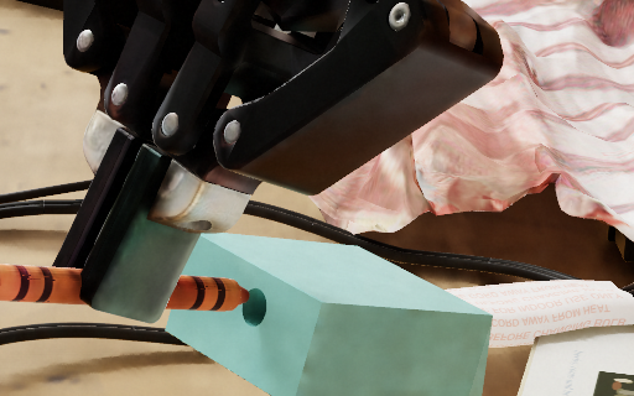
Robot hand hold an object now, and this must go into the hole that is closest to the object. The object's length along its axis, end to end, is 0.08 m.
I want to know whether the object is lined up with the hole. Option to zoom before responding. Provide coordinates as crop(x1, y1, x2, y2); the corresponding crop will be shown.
crop(120, 220, 270, 370)
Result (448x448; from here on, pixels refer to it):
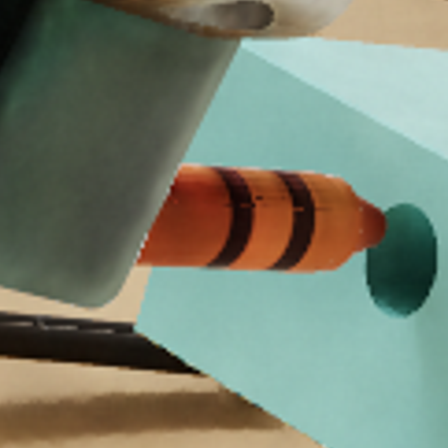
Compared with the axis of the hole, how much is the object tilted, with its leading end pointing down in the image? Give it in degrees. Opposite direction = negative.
-1
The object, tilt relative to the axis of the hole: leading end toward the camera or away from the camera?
away
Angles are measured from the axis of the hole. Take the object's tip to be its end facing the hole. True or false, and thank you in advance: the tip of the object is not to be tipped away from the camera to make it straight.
True
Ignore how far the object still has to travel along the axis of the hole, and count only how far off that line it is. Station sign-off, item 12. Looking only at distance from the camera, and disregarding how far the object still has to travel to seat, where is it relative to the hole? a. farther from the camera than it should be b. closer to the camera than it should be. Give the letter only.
a
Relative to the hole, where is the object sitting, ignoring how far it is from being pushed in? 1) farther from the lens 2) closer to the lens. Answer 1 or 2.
1
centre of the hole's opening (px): [401, 260]
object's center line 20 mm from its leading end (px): [189, 215]
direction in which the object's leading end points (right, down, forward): [0.70, 0.07, 0.71]
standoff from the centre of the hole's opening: 2.0 mm
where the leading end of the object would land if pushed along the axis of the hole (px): [394, 227]
